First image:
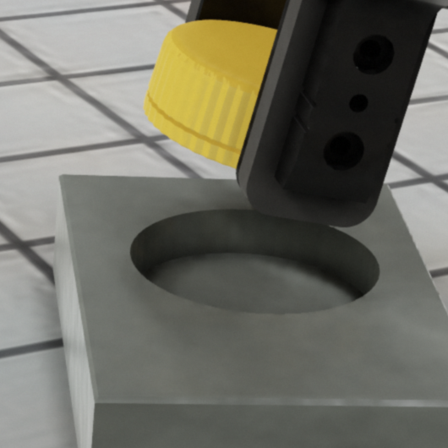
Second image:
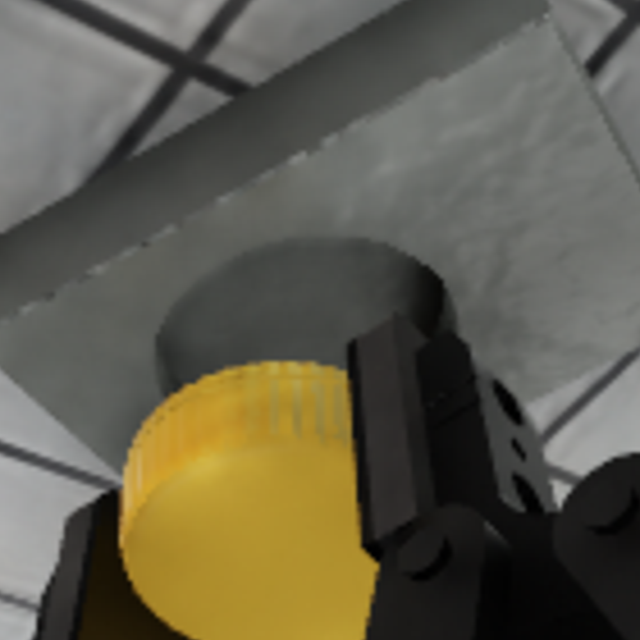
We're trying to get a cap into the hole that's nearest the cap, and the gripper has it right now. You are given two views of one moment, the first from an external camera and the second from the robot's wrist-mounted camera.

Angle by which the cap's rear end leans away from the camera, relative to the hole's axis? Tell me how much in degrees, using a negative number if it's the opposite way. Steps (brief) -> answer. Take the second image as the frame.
Leading end at [282, 484]
10 mm back along its center line: [283, 539]
If it were straight, that would be at [293, 547]
The difference has a component of 7.8 px closer to the camera
At about 4.86 px/mm, that's 7.8 / 4.86 = 1.6 mm
Its rear end leans asin(1.6 / 10) = 9° that way, so its leading end points farther from the camera
Answer: -9

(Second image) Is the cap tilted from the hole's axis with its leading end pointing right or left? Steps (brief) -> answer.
Leading end at [282, 484]
10 mm back along its center line: [283, 539]
If it were straight, that would be at [293, 547]
The difference has a component of 8.0 px left
At about 8.32 px/mm, that's 8.0 / 8.32 = 1.0 mm
Its rear end leans asin(1.0 / 10) = 6° that way, so its leading end points right
Answer: Right

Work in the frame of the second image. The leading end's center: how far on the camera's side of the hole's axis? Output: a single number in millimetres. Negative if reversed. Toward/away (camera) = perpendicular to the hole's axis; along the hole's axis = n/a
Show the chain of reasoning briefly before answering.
The second image: leading end at [282, 484], hole at [308, 354]
The first image: leading end at [258, 136], hole at [255, 259]
Let g be the gap along the axis, d the offset away from the second image's camera, and s the offset to the right in the second image
s ≈ -6.3 mm
In the second image it looks 15.6 mm out along the axis: 0.72 g + 0.7 d + 0.02 s = 15.6
In the first image it looks -1.4 mm across the axis (right is positive): -0.97 d - 0.23 s = -1.4
Solving: g = 19.0 mm, d = 2.9 mm
Answer: -2.9
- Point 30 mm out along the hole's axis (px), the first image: [271, 90]
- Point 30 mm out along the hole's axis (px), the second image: [343, 529]
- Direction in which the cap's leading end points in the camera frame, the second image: [0.02, -0.44, 0.90]
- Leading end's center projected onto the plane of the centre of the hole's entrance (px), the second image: [265, 377]
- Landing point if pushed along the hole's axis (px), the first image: [248, 242]
